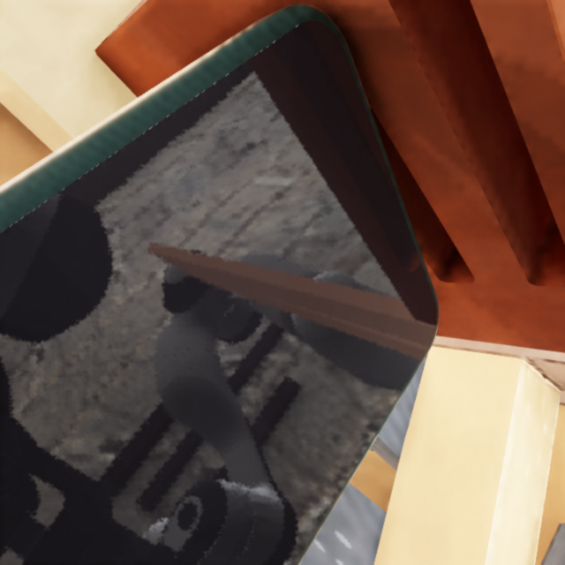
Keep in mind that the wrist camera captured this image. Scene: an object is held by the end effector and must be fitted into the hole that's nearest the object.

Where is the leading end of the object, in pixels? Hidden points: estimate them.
(384,189)

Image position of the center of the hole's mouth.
(392,181)

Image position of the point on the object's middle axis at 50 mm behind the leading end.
(237,360)

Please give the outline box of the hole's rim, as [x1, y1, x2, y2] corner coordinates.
[270, 10, 478, 283]

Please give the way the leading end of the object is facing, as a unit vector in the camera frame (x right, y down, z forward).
[0.59, -0.66, 0.46]

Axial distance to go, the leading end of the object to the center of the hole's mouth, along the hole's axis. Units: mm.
7.2 mm

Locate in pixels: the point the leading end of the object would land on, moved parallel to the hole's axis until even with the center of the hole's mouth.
(396,166)

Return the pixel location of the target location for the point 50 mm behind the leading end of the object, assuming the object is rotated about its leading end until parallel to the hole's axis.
(281,400)

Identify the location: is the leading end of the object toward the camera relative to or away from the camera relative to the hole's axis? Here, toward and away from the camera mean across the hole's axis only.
Toward

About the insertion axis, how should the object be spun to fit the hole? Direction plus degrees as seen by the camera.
CCW 3°

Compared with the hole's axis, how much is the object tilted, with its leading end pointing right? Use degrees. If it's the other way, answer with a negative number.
11

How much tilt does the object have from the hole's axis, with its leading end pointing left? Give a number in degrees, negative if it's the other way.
-11

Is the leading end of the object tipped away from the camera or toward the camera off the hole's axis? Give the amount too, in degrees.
Away, 8°

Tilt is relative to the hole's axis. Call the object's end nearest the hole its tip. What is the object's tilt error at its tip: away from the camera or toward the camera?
The tip is off by 8° away from the camera.
